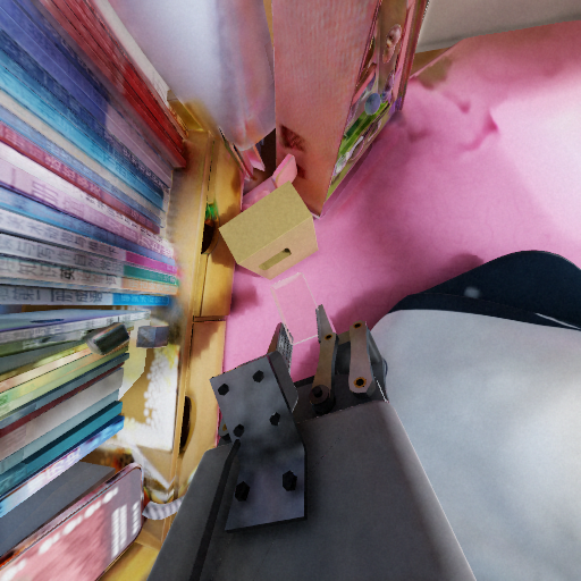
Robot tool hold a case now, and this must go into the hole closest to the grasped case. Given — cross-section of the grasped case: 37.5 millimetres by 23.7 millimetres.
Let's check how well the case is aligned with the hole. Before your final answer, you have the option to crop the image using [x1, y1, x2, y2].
[170, 180, 370, 380]
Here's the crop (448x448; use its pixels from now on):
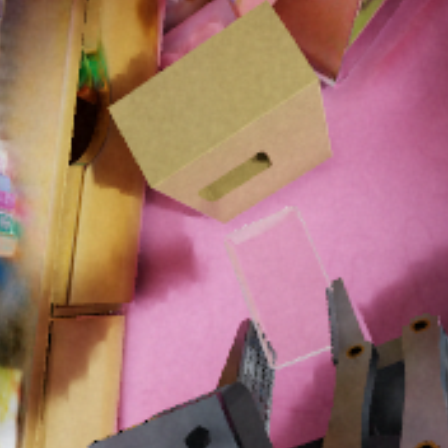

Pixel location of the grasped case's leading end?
(262, 224)

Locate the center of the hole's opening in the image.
(236, 178)

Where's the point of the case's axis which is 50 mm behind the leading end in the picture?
(302, 325)

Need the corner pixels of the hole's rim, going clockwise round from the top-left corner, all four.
(194, 193), (263, 149), (273, 164), (211, 203)

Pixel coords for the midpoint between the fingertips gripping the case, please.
(301, 323)

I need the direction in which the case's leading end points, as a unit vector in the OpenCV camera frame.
[-0.36, -0.89, 0.27]

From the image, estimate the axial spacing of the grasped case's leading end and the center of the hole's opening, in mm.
34 mm

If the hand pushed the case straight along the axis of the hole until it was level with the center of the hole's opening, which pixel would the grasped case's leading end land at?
(227, 164)

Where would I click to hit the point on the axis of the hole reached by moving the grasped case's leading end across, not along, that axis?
(268, 232)

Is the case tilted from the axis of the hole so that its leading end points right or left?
Right

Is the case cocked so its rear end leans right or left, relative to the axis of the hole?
Left

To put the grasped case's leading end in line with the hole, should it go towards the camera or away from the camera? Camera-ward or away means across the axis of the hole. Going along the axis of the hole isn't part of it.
Away

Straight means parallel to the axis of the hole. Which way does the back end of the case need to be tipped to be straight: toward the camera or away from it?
The back end needs to be tipped away from the camera.

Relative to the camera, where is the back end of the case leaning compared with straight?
Toward the camera
